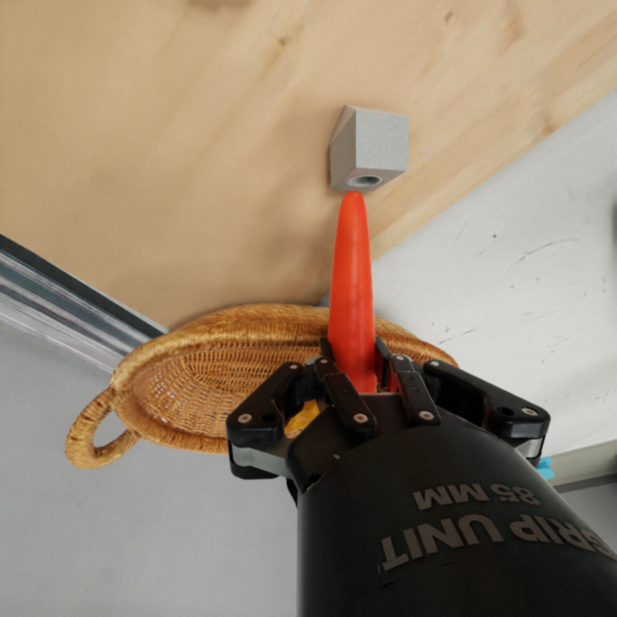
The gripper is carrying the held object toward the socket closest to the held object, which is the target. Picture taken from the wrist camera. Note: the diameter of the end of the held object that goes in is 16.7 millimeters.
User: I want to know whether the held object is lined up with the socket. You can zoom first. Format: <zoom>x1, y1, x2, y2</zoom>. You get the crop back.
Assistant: <zoom>300, 160, 440, 300</zoom>
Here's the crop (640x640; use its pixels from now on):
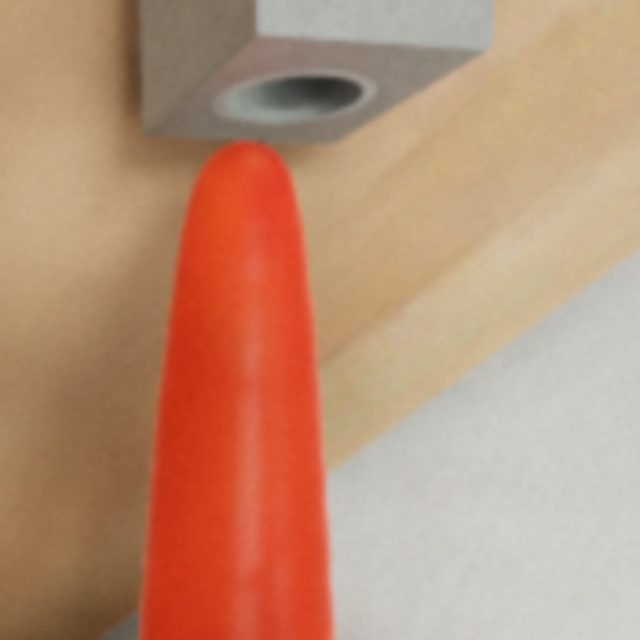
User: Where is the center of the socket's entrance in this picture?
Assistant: [293, 99]
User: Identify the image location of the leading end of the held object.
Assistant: [242, 140]
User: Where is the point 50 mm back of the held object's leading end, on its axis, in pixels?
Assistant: [245, 497]
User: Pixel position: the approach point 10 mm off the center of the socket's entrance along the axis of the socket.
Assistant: [293, 173]
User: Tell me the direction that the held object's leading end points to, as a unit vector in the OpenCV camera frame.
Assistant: [-0.05, -0.96, -0.26]
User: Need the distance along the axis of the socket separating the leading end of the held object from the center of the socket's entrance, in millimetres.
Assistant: 5.8 mm
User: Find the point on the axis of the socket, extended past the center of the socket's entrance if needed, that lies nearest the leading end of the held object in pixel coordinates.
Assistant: [293, 142]
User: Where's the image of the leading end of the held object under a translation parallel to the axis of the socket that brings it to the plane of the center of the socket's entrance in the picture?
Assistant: [242, 97]
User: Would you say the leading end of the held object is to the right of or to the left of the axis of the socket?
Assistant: left
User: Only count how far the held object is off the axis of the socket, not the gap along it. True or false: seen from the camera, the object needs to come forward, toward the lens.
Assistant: False
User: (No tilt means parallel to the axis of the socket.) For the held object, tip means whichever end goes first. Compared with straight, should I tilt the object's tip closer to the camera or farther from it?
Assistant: Farther from the camera.
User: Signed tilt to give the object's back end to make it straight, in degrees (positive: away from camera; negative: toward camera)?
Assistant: -7°
